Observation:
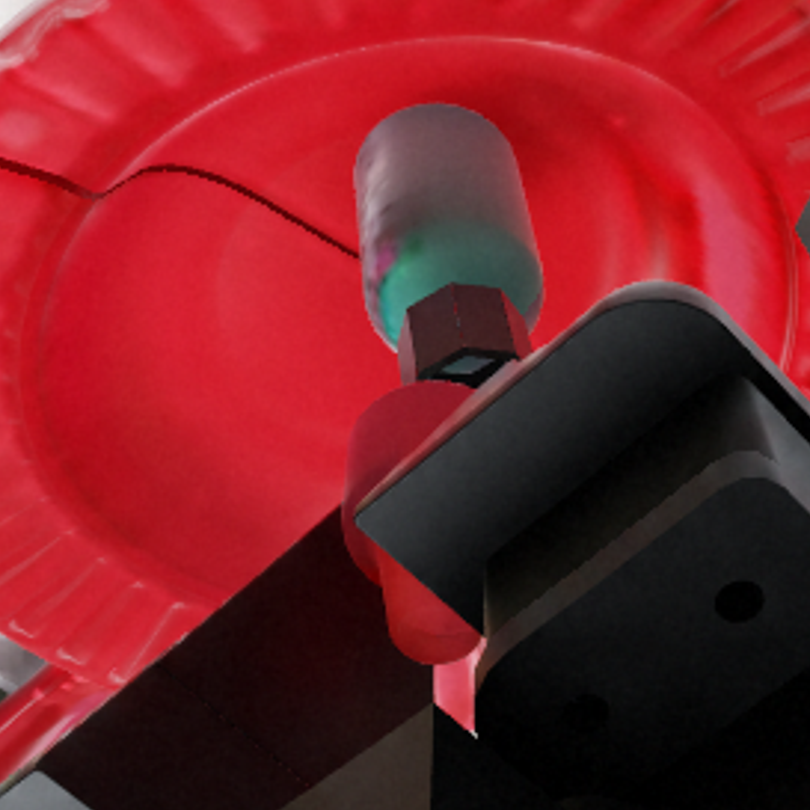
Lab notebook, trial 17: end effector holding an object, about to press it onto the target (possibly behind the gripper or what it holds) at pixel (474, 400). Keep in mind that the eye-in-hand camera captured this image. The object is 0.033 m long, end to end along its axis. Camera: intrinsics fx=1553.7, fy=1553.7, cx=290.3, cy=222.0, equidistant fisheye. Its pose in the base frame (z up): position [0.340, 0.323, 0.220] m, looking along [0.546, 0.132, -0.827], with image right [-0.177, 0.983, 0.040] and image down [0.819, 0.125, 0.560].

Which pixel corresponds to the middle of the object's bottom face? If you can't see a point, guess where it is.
[438, 453]
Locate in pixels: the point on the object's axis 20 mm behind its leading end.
[442, 552]
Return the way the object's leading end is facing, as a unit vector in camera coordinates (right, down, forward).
[0.06, -0.40, 0.91]
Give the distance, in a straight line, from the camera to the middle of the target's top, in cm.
19.2 cm
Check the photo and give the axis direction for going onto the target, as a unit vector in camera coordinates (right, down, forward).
[-0.04, -0.56, 0.83]
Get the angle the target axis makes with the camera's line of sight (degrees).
42
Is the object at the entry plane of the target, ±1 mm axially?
no
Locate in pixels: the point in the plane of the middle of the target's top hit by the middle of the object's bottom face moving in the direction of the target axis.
[429, 400]
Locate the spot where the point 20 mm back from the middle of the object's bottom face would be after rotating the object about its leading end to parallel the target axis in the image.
[458, 577]
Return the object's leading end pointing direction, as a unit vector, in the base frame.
[0.16, 0.13, -0.98]
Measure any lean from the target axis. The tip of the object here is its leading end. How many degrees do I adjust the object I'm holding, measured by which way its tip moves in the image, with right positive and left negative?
-3°
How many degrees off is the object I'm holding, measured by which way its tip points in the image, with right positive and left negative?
3°
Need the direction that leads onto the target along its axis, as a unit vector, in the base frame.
[0.00, 0.00, -1.00]
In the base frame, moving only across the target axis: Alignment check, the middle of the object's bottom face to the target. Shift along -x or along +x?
-x
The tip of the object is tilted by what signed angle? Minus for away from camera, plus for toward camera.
-11°
